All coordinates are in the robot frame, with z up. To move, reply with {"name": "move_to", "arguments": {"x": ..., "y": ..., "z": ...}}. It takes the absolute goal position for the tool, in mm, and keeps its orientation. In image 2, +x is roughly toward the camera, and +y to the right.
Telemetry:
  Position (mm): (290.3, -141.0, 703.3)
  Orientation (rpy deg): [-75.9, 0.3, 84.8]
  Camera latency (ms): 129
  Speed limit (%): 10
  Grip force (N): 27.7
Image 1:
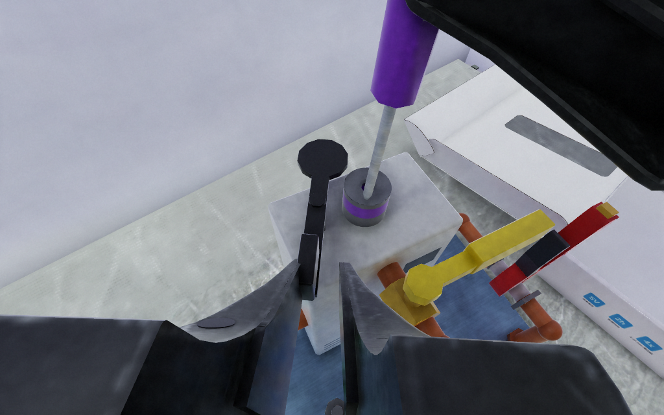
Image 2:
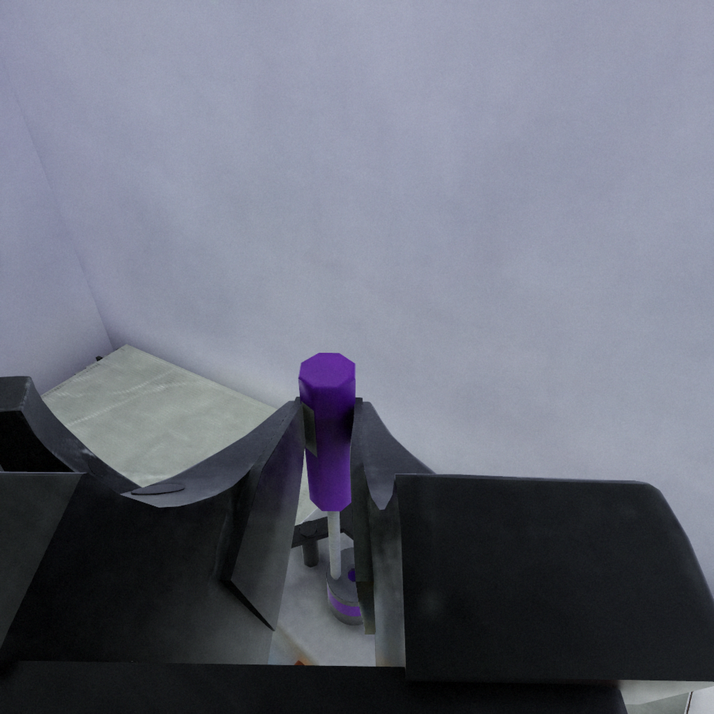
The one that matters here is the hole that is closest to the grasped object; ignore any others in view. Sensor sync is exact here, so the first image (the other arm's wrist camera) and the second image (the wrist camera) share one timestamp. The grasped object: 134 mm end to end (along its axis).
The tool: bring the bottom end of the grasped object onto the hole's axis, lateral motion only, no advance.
{"name": "move_to", "arguments": {"x": 288.6, "y": -131.7, "z": 703.3}}
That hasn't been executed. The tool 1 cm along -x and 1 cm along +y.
{"name": "move_to", "arguments": {"x": 280.3, "y": -131.0, "z": 703.3}}
